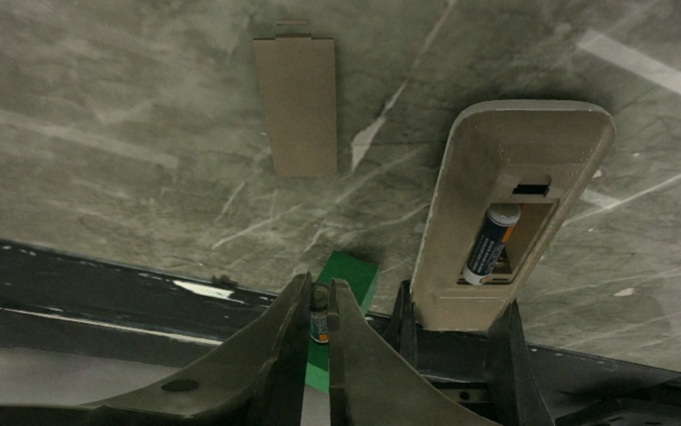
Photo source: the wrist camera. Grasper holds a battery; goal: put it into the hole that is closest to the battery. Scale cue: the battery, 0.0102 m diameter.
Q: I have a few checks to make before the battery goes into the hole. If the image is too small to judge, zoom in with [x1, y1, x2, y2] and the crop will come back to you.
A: [270, 280, 380, 390]
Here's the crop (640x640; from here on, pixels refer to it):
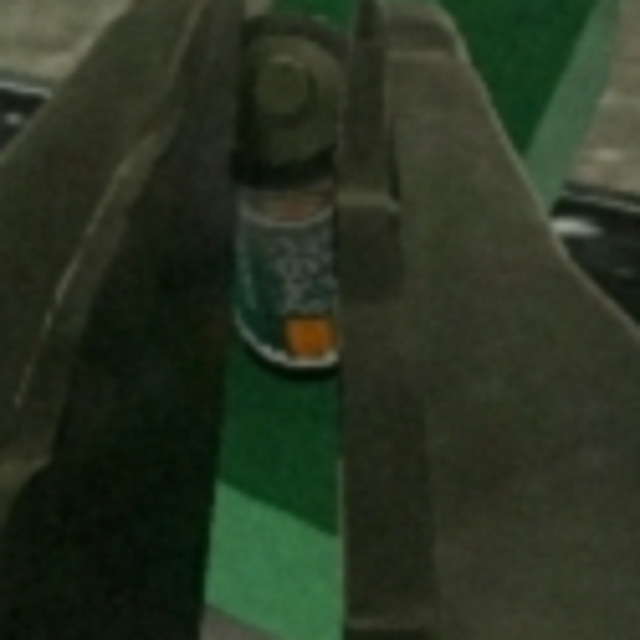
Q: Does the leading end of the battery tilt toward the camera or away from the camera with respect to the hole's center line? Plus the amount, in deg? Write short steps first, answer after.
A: If it were straight, the battery would be seen about 25° from end-on
It's seen about 14° from end-on
Its tail end leans 25 - 14 = 11° toward the camera, so its leading end points away from the camera
So: away, 11 degrees
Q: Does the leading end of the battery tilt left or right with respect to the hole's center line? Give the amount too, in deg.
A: right, 1 degree
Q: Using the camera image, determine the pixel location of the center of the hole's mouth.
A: (307, 308)
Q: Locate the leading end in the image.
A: (307, 293)
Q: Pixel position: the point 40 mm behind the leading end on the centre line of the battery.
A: (284, 110)
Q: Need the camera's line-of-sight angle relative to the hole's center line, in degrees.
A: 25 degrees
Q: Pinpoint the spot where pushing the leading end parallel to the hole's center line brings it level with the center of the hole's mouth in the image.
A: (308, 313)
